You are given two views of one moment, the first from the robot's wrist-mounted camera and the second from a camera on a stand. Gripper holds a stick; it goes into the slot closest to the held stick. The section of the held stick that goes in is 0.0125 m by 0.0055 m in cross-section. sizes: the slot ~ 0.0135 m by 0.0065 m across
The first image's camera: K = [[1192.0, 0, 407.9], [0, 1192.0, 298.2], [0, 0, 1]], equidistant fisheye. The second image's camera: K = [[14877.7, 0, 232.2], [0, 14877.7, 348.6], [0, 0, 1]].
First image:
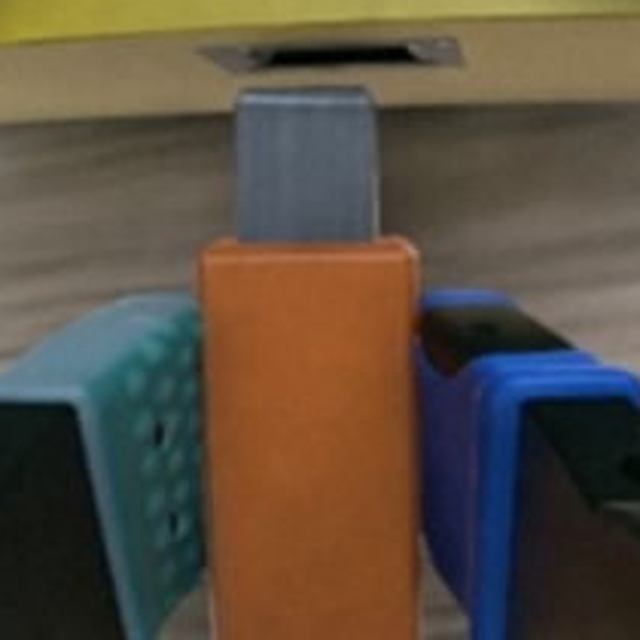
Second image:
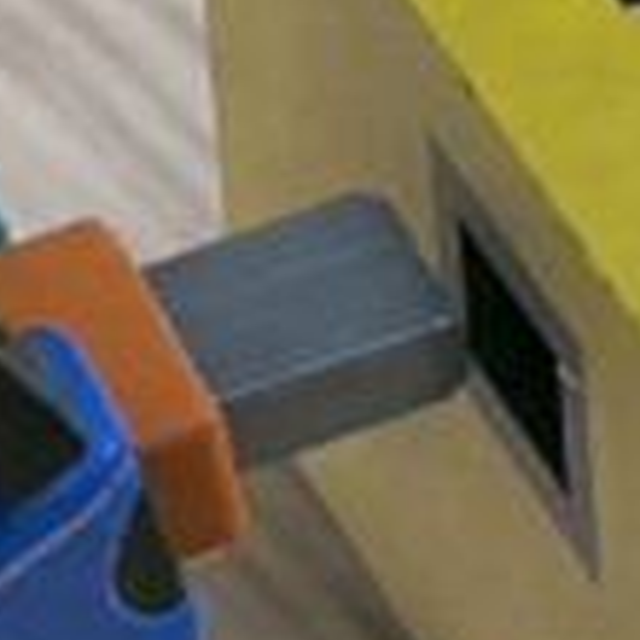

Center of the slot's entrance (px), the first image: (335, 56)
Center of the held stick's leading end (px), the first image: (305, 87)
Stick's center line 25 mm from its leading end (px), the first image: (310, 359)
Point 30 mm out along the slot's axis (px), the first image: (337, 375)
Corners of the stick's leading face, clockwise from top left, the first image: (232, 88), (372, 84), (375, 87), (241, 90)
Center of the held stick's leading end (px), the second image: (430, 284)
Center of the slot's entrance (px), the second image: (513, 356)
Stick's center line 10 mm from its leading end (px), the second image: (251, 348)
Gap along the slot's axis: 0.004 m
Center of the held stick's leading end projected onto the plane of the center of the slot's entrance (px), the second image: (495, 268)
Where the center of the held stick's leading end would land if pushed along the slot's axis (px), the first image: (305, 49)
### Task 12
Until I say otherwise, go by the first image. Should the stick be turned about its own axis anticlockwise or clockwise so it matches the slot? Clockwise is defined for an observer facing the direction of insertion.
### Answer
Anticlockwise
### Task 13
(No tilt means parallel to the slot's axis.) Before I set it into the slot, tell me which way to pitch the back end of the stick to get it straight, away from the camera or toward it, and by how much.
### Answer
Toward the camera by 7.3°
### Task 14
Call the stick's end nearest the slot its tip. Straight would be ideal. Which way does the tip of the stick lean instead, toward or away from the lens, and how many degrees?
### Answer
Toward the lens, 7.3°
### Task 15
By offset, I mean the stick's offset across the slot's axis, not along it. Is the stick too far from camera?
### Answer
No
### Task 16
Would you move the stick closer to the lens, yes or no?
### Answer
No
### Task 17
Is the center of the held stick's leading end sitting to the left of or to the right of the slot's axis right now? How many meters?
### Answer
Left, 0.003 m
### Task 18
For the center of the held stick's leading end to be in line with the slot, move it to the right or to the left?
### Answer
Right
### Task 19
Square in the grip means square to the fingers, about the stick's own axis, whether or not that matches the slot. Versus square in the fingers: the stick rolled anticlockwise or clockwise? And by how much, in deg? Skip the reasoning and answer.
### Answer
Anticlockwise, 1.7°
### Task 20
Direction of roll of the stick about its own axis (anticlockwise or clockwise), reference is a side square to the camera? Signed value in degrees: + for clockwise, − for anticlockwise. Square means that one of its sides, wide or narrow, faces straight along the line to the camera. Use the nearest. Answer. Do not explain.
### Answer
-5.6
